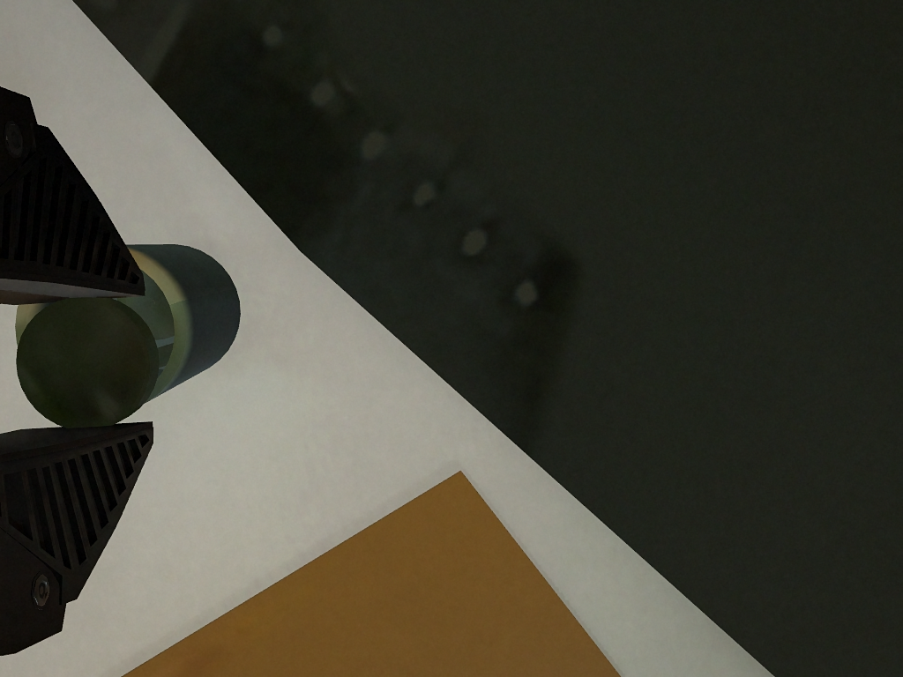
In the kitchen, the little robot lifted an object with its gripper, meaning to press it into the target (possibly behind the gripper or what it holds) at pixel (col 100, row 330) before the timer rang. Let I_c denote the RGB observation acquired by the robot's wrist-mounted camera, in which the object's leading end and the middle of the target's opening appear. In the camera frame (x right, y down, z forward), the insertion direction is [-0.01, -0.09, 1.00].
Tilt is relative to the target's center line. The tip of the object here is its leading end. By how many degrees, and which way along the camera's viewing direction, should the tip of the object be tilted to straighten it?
2° away from the camera
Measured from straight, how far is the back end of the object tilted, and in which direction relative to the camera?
2°, away from the camera
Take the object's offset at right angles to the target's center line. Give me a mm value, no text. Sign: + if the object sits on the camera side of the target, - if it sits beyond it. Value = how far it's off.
5.7
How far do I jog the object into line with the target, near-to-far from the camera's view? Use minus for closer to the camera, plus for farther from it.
+5.7 mm
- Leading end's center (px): x=94, y=360
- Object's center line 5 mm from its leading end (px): x=85, y=363
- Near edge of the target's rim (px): x=171, y=308
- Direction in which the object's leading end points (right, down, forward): [0.02, -0.11, 0.99]
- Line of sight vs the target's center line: 18°
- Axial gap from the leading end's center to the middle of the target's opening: 25.7 mm
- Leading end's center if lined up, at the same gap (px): x=58, y=341
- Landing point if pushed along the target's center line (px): x=132, y=347
